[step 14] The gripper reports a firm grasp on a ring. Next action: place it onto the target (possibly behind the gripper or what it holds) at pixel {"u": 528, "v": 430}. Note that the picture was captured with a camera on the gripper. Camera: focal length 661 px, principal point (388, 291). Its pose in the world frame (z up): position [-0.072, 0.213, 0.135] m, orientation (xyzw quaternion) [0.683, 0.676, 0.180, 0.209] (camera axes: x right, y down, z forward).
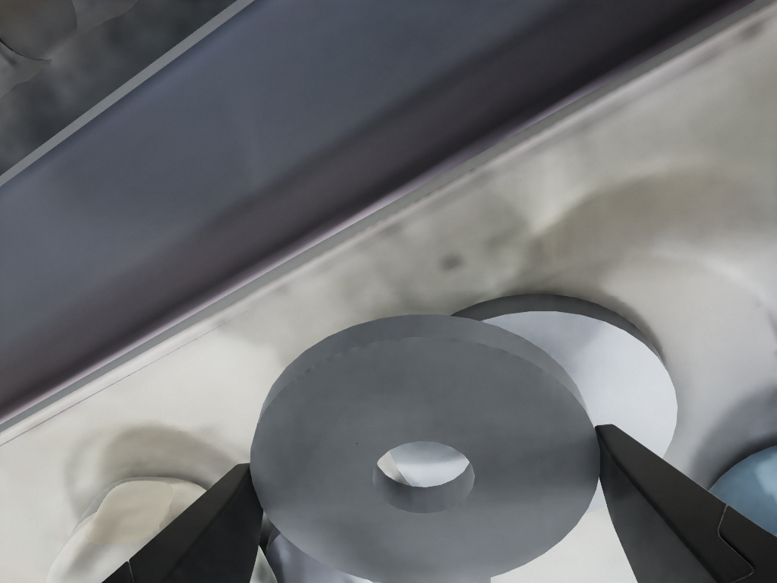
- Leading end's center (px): (422, 452)
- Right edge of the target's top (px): (678, 417)
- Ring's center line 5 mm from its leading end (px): (423, 469)
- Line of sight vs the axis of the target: 44.5°
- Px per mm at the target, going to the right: 3.9
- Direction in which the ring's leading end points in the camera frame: [0.03, -0.52, 0.85]
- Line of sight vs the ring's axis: 45.1°
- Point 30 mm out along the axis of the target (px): (548, 526)
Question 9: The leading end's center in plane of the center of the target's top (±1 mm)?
No
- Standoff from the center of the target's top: 0.0210 m
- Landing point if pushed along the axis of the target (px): (422, 391)
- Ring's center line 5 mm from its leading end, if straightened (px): (423, 469)
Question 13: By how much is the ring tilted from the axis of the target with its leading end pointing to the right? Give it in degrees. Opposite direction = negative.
-0.7
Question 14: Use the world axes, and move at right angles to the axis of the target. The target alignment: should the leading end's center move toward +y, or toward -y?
+y
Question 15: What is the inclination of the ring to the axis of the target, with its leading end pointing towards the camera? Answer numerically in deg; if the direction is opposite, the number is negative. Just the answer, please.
-0.5
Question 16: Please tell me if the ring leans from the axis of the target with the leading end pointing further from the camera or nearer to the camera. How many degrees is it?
0.5° further
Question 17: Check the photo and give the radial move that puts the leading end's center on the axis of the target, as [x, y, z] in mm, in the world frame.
[13.0, 27.6, 0.0]
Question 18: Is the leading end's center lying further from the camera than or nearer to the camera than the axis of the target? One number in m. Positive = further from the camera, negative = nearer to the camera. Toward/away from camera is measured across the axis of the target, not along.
-0.0165
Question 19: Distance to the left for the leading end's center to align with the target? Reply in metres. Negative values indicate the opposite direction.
-0.0256
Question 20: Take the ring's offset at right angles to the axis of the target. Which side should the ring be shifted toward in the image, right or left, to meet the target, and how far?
Right, 25.6 mm
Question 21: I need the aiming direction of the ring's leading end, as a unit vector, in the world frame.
[0.01, -0.01, -1.00]
